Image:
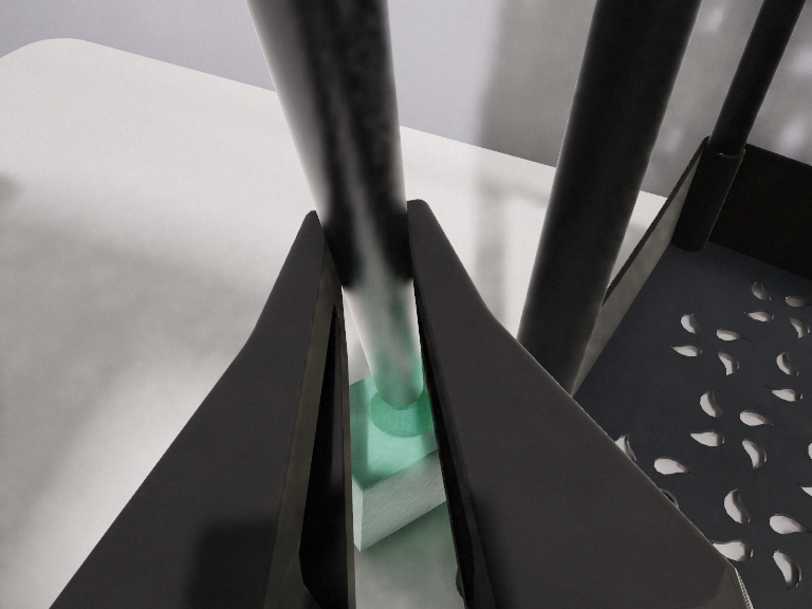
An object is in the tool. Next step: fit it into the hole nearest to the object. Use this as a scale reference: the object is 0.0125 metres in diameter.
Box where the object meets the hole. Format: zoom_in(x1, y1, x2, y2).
zoom_in(230, 210, 480, 460)
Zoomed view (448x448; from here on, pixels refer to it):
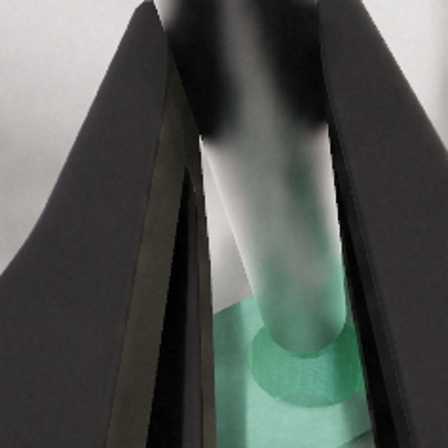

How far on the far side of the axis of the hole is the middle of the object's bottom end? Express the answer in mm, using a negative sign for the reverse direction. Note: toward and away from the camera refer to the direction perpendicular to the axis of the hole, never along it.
+6

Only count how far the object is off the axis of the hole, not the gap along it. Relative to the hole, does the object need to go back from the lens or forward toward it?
Forward toward the lens, 6 mm.

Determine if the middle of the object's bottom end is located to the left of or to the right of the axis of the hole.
left

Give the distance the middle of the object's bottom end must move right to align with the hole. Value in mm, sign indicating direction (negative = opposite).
+1

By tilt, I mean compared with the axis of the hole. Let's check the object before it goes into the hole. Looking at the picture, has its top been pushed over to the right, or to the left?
Left

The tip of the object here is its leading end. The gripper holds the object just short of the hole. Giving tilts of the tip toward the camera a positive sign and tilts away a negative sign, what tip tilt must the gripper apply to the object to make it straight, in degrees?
+27°

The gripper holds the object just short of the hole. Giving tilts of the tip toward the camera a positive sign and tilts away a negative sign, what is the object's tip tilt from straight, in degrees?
-27°

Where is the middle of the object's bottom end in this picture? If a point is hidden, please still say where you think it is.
(304, 313)

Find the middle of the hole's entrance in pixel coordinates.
(309, 358)

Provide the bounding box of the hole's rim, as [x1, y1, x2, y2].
[248, 311, 370, 407]

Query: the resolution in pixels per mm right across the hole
6.7

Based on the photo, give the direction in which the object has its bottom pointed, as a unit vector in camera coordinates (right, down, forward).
[0.04, 0.35, 0.94]

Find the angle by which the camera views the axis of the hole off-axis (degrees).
39°

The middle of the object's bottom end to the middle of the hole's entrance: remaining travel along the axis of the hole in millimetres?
4 mm

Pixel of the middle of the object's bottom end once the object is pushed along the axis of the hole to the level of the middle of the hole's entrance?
(302, 328)

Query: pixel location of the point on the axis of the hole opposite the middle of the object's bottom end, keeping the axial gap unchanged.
(311, 342)

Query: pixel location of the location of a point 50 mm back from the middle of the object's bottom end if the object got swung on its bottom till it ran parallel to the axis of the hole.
(327, 51)
